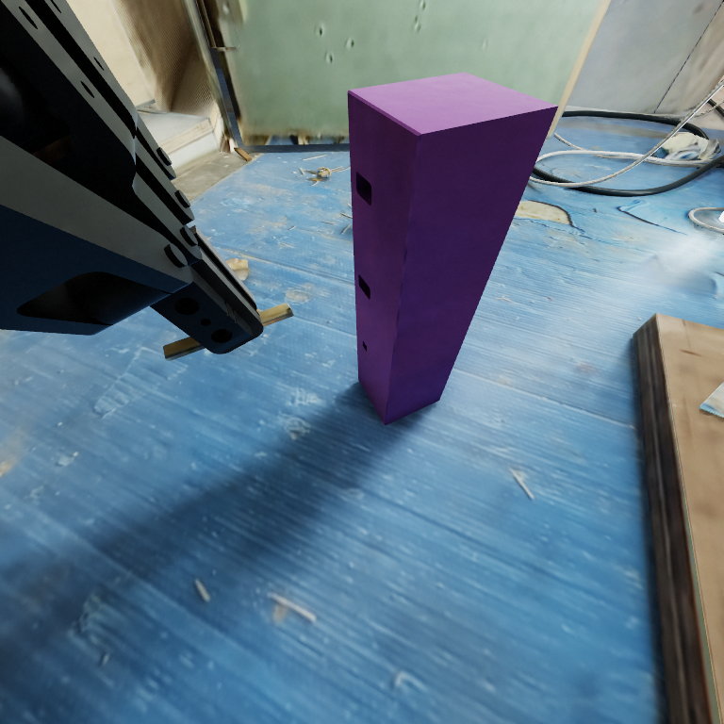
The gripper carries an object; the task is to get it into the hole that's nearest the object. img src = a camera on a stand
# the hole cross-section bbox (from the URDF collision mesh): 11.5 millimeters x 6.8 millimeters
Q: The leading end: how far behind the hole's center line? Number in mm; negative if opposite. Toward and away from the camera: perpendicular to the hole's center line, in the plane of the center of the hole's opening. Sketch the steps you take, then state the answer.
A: Leading end at (291, 308), hole at (364, 287)
Gap along the axis ≈ 32.5 mm
Pushed straight in, it lands at (361, 285)
Its miss has a component of 1.8 px away from the viewer
Scale that way ≈ 0.75 px/mm
Offset = 1.8 / 0.75 = 2.4 mm
Answer: 2.4

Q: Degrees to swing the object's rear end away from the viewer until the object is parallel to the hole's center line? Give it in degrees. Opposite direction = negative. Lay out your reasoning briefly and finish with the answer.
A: If it were straight, the object would be seen about 84° from end-on
It's seen about 89° from end-on
Its rear end leans 89 - 84 = 5° away from the viewer, so its leading end points toward the viewer
Answer: -5

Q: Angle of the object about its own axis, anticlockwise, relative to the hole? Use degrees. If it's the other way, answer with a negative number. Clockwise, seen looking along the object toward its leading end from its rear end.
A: -2

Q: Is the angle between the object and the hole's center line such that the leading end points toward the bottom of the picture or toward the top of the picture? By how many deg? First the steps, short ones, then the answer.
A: Leading end at (291, 308)
50 mm back along its center line: (170, 352)
If it were straight, that would be at (165, 350)
The difference has a component of 3.4 px toward the bottom of the picture
At about 2.7 px/mm, that's 3.4 / 2.7 = 1.3 mm
Its rear end leans asin(1.3 / 50) = 1° that way, so its leading end points toward the top of the picture
Answer: 1° up

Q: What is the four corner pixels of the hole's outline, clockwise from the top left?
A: (358, 273), (370, 288), (370, 300), (358, 285)

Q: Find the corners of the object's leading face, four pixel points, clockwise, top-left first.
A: (288, 300), (293, 312), (295, 316), (290, 304)

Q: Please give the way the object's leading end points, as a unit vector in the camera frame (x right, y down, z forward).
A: [0.91, -0.37, 0.17]
